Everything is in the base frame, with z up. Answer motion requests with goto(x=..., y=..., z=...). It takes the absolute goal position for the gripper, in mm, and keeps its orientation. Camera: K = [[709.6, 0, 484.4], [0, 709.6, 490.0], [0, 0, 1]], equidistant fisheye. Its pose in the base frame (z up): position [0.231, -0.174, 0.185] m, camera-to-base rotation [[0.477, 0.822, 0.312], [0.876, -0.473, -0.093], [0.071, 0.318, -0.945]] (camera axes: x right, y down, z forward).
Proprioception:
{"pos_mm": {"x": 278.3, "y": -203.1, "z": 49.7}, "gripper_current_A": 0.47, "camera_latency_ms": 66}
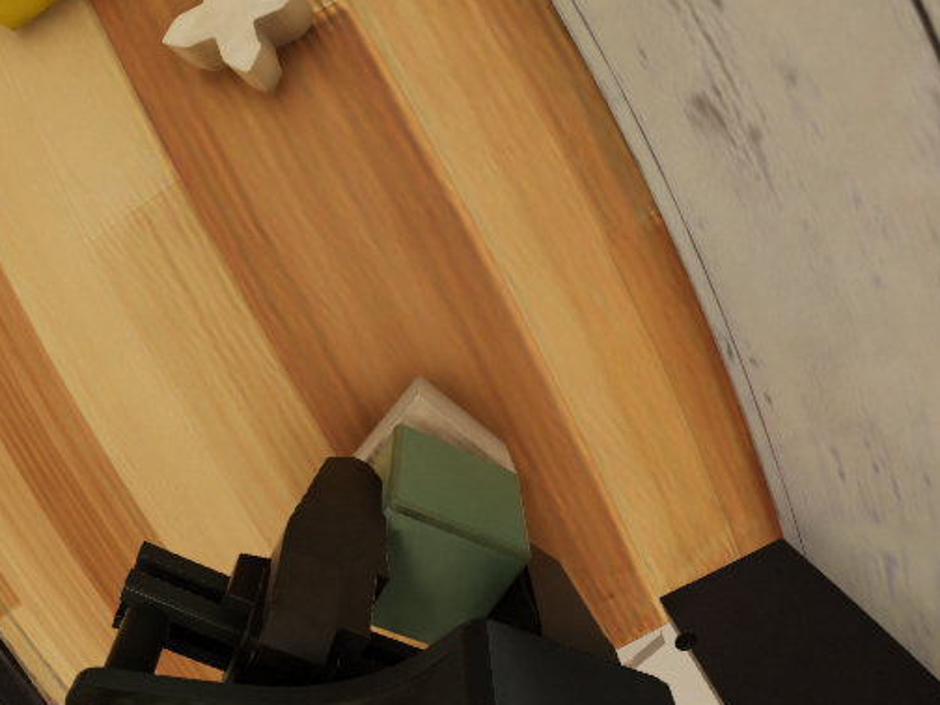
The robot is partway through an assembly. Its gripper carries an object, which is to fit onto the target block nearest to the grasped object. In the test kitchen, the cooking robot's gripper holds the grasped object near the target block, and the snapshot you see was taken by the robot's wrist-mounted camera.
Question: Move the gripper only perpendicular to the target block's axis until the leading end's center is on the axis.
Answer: goto(x=277.9, y=-203.0, z=49.7)
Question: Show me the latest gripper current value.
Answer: 0.47 A
